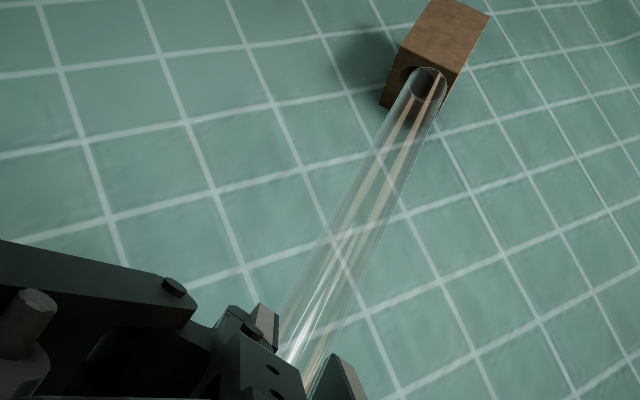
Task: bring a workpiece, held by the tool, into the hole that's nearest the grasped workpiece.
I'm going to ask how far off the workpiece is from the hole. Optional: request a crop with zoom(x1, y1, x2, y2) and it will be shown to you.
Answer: zoom(310, 20, 530, 240)
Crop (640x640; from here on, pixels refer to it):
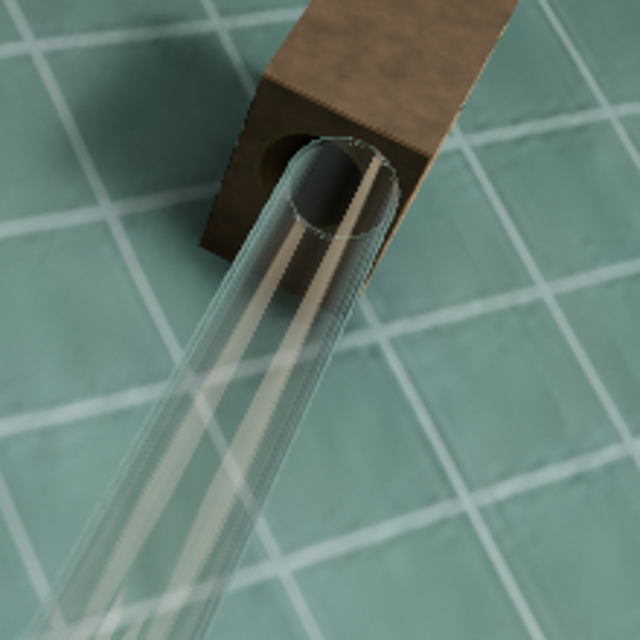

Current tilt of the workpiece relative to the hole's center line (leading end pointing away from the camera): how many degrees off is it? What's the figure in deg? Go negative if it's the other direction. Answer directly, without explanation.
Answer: 13

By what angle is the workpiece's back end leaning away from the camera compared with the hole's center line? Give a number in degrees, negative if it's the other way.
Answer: -13

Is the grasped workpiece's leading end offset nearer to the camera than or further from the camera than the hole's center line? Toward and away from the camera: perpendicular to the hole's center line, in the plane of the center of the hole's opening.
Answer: Nearer

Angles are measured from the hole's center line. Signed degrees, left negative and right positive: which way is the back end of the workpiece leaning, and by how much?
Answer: +2°

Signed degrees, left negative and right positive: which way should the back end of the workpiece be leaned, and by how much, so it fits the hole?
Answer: -2°
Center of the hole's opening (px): (311, 181)
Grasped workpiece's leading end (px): (341, 189)
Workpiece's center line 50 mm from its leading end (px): (263, 344)
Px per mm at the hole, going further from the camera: 4.1
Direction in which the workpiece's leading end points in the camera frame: [0.37, -0.61, 0.70]
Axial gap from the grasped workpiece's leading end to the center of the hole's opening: 14.4 mm
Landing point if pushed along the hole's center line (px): (370, 139)
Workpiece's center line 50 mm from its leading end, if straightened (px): (224, 386)
